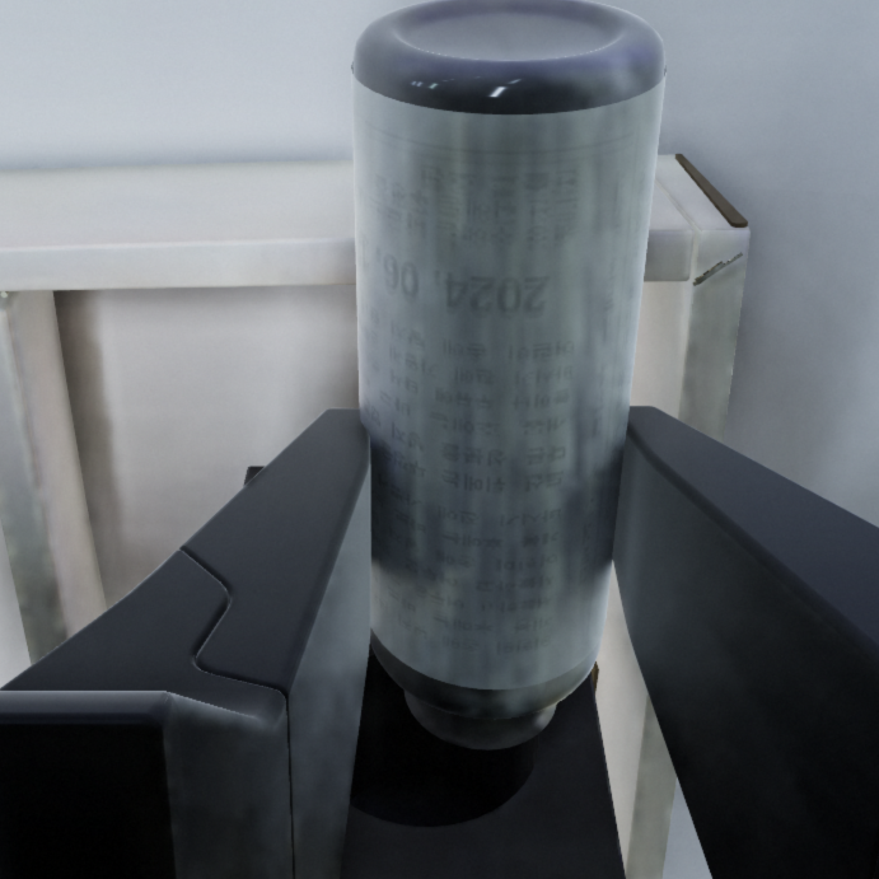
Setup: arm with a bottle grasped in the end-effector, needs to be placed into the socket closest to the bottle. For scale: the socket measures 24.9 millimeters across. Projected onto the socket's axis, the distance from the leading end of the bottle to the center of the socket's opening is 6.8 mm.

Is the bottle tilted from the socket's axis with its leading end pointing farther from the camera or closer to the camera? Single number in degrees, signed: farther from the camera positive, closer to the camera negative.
1
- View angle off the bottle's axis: 43°
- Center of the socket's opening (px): [423, 729]
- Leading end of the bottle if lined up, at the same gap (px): [422, 682]
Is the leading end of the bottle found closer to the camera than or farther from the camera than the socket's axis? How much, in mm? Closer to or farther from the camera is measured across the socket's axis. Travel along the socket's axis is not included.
Closer, 1 mm
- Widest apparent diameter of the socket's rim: 231 px
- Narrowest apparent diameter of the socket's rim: 179 px
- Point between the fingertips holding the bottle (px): [468, 459]
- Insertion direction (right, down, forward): [0.05, 0.88, 0.46]
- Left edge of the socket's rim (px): [309, 724]
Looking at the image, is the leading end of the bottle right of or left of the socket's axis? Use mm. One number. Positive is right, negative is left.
6
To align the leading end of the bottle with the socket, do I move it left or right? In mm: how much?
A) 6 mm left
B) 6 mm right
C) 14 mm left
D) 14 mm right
A
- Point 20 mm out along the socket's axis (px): [420, 586]
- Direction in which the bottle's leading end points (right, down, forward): [0.04, 0.87, 0.49]
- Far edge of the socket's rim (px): [425, 646]
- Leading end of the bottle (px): [480, 688]
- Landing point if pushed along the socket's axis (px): [479, 734]
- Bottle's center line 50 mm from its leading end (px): [497, 262]
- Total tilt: 2°
